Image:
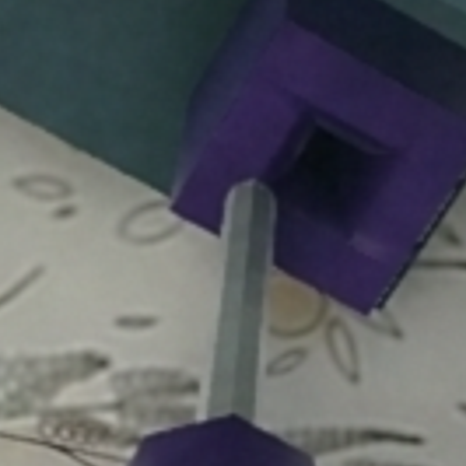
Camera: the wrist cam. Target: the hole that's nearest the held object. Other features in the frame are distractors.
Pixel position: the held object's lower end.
(251, 198)
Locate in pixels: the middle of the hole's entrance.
(327, 173)
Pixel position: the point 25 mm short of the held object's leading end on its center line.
(244, 269)
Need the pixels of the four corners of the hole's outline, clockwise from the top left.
(309, 107), (398, 156), (345, 237), (258, 190)
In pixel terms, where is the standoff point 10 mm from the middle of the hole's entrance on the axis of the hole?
(326, 210)
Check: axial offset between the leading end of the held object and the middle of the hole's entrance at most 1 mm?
No
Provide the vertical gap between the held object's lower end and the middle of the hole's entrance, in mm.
5
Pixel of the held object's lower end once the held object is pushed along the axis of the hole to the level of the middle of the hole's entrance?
(253, 180)
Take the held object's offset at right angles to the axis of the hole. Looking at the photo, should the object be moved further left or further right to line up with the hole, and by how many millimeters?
Further right, 8 mm
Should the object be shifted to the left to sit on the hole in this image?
No
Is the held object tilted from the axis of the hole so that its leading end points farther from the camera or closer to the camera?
Farther
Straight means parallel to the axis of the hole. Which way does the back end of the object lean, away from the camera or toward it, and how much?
Toward the camera, 7 degrees.
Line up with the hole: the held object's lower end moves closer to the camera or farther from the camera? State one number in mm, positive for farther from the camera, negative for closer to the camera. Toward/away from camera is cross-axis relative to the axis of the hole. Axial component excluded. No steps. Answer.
-1
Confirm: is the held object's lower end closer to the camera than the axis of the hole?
No
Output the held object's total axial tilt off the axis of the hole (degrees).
7
